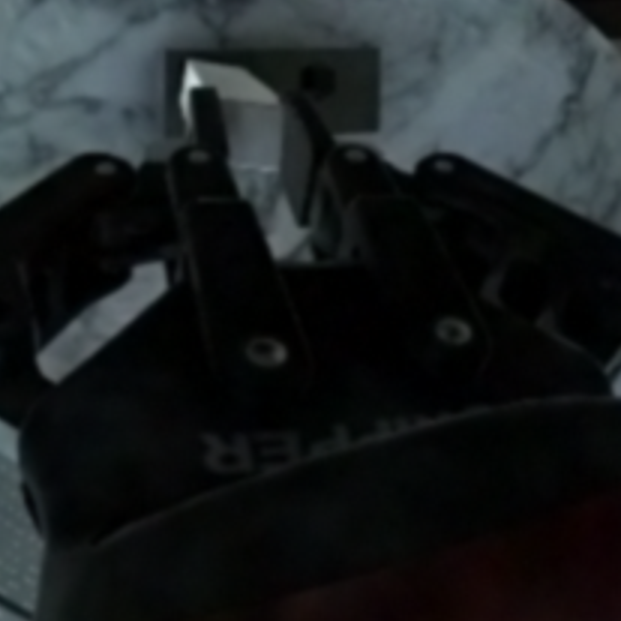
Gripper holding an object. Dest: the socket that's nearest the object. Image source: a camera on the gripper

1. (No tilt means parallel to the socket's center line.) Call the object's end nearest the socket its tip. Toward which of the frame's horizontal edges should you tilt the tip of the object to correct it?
Toward the bottom edge
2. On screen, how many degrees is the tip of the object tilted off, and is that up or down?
5°, up
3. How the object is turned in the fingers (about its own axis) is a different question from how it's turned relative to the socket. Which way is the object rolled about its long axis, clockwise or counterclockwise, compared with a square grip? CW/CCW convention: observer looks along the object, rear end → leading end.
clockwise
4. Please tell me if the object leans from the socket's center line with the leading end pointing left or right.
right
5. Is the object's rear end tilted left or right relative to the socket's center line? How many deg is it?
6° left
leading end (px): (211, 85)
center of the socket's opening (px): (209, 83)
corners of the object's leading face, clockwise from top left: (187, 58), (243, 68), (236, 110), (179, 102)
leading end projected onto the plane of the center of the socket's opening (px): (208, 84)
